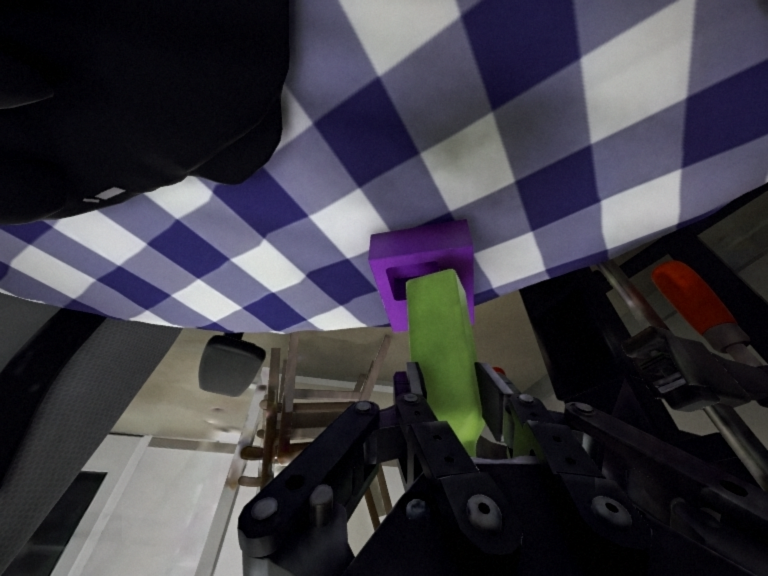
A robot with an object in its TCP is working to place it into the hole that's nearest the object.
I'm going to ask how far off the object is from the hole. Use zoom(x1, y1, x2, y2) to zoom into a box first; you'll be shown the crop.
zoom(330, 230, 590, 490)
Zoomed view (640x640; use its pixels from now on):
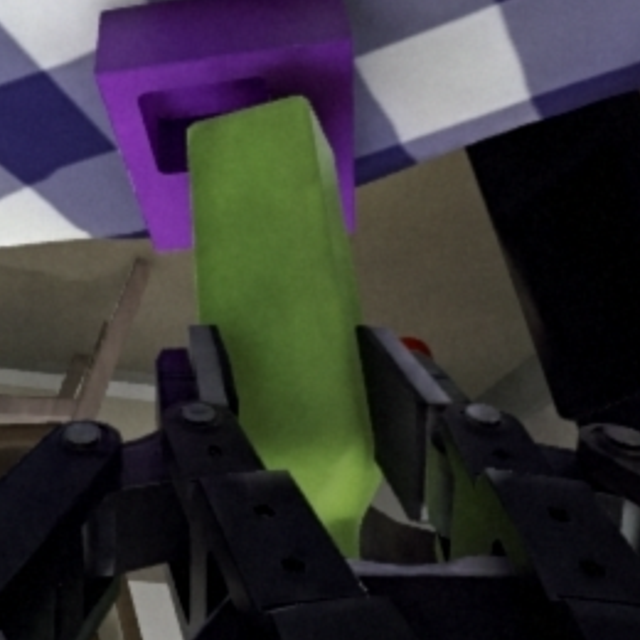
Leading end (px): (260, 134)
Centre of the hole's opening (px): (208, 129)
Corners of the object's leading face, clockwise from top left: (185, 121), (302, 89), (331, 147), (224, 172)
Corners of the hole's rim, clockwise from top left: (134, 93), (266, 75), (277, 161), (159, 175)
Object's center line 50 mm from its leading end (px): (283, 318)
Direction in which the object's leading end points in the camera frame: [-0.02, -0.85, 0.52]
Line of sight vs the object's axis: 58.7 degrees
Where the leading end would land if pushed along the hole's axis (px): (258, 116)
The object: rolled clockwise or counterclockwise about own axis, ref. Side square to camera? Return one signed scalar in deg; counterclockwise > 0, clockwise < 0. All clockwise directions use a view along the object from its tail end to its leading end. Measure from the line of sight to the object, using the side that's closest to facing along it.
13.7
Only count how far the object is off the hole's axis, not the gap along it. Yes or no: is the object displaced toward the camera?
Yes
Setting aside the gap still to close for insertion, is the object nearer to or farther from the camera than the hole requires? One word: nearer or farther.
nearer
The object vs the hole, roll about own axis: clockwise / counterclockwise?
Counterclockwise
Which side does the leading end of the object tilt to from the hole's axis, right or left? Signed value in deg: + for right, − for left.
-0.8
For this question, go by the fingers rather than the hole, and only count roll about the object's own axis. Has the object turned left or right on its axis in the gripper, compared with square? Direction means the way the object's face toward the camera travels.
Left
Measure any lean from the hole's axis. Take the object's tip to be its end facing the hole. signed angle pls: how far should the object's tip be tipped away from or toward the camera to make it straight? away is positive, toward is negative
+11.4°
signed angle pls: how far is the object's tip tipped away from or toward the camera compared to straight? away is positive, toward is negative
-11.4°
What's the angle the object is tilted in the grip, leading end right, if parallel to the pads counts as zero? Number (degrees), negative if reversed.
-1.4
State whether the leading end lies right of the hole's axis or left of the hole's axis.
Right
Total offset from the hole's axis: 14.0 mm
